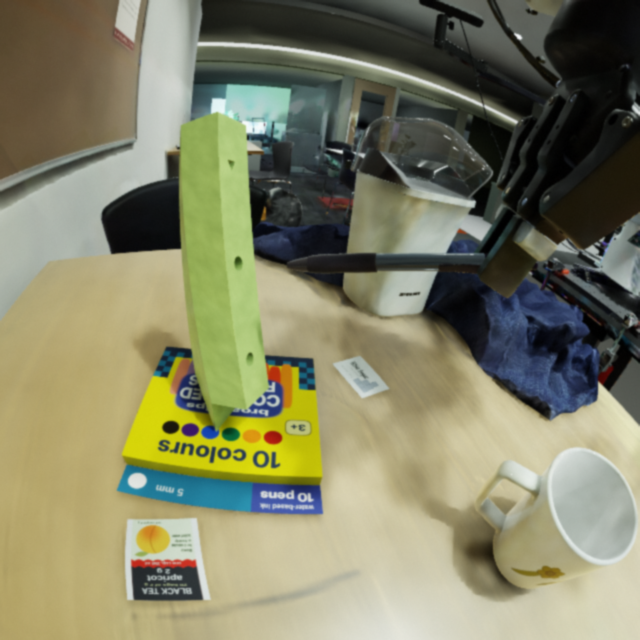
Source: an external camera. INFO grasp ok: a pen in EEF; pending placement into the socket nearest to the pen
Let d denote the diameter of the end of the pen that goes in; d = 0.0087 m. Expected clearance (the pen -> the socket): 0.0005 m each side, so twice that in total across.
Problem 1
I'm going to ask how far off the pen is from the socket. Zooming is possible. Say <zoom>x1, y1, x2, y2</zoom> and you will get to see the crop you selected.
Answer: <zoom>210, 200, 370, 360</zoom>
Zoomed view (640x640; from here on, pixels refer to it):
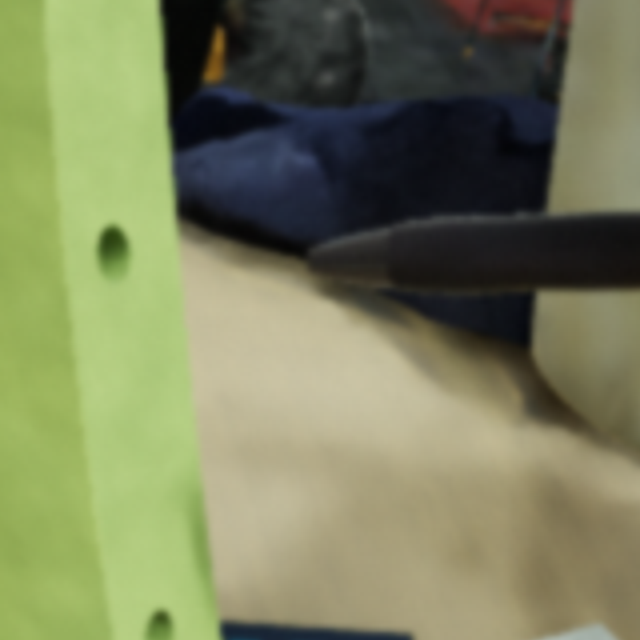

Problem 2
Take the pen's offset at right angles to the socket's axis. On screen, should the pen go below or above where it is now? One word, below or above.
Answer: above

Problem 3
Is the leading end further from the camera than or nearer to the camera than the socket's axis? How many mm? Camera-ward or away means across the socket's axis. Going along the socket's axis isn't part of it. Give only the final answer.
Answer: further, 1 mm
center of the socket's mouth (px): x=114, y=254
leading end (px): x=310, y=261
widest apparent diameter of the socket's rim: 60 px
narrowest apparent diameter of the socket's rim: 33 px
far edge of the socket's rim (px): x=130, y=254
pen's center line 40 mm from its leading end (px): x=573, y=252
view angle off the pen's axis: 65°
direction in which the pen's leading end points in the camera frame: [-0.95, -0.02, 0.32]
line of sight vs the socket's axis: 57°
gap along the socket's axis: 34 mm
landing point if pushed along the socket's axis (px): x=117, y=272
